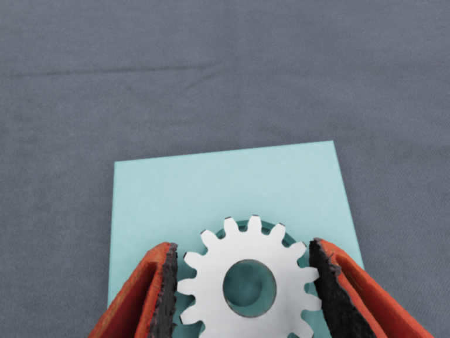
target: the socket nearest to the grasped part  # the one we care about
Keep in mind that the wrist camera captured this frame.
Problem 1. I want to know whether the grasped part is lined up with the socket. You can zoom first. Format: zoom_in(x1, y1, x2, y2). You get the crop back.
zoom_in(80, 78, 340, 338)
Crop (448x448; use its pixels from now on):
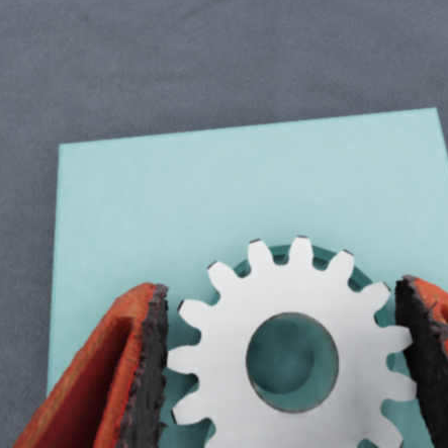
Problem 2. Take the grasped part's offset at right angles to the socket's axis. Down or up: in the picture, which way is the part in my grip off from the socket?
down
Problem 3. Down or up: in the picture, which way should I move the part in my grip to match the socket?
up
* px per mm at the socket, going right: 4.4
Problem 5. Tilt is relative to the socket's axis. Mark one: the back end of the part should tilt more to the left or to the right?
left
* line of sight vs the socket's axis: 3°
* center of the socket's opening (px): (298, 338)
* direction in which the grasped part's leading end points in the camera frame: [-0.03, 0.35, 0.94]
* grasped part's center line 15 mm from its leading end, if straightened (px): (280, 359)
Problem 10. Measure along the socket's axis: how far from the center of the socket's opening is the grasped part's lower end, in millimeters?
Can't tell exactly when looking along the axis: probably 0 to 11 mm. A side view would help.
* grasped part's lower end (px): (279, 355)
